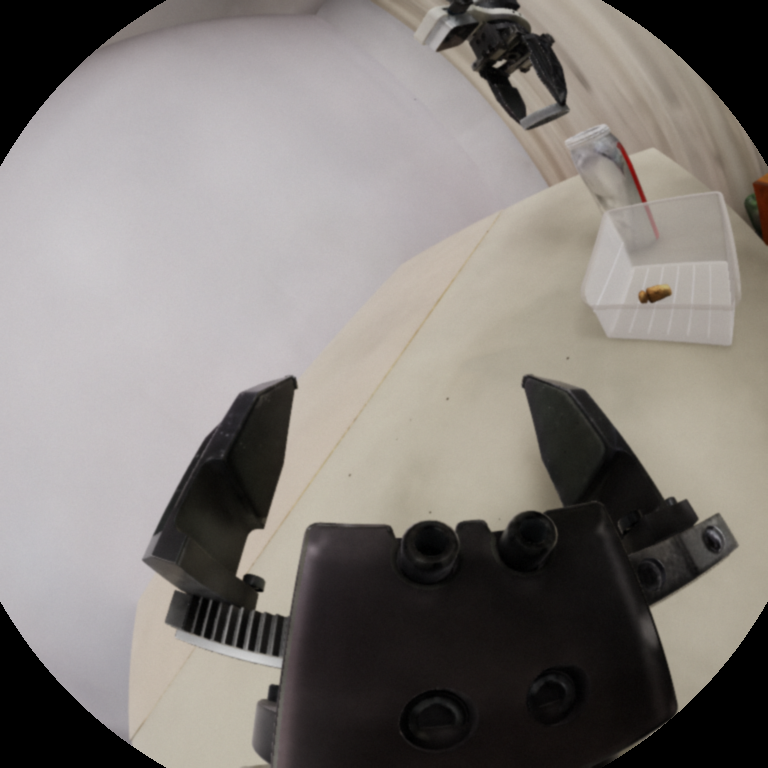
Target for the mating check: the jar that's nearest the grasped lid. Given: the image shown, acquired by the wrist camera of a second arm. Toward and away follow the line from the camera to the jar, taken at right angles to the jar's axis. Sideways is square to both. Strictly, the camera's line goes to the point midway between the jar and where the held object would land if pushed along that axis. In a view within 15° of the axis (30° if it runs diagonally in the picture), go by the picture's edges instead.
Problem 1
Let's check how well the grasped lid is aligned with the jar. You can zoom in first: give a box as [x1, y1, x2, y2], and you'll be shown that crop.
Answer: [510, 60, 640, 190]
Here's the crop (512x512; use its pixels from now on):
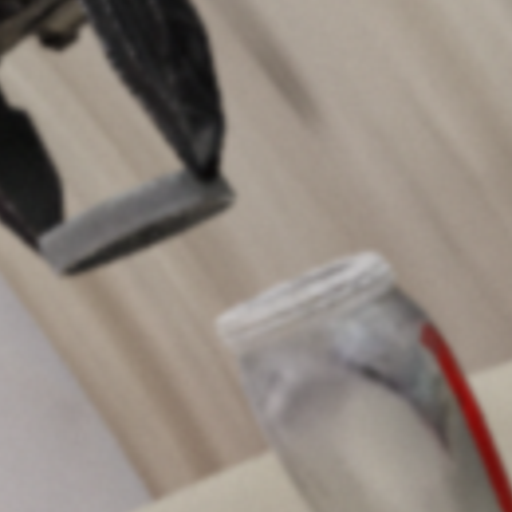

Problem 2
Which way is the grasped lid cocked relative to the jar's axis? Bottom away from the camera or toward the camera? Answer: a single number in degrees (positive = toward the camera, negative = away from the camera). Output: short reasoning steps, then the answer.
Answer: If it were straight, the grasped lid would be seen about 90° from end-on
It's seen about 96° from end-on
Its back end leans 96 - 90 = 6° away from the camera, so its bottom points toward the camera
=> 6

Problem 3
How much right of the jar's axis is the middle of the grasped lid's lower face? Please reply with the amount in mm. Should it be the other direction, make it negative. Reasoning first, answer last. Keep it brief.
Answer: Bottom at (147,237), jar at (294,285)
Gap along the axis ≈ 23.5 mm
Pushed straight on, it lands at (204,321)
Its miss has a component of 96.6 px left
Scale that way ≈ 3.94 px/mm
Offset = 96.6 / 3.94 = 24.5 mm
=> -24.5

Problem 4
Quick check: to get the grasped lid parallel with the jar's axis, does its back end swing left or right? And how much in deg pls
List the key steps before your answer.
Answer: Bottom at (147,237)
10 mm back along its center line: (124,202)
If it were straight, that would be at (122,202)
The difference has a component of 2.2 px right
At about 3.87 px/mm, that's 2.2 / 3.87 = 0.6 mm
Its back end leans asin(0.6 / 10) = 3° that way, so its bottom points left
=> left, 3 deg
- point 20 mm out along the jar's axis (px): (244,207)
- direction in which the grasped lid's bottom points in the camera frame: [0.55, 0.75, 0.38]
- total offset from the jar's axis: 30.1 mm
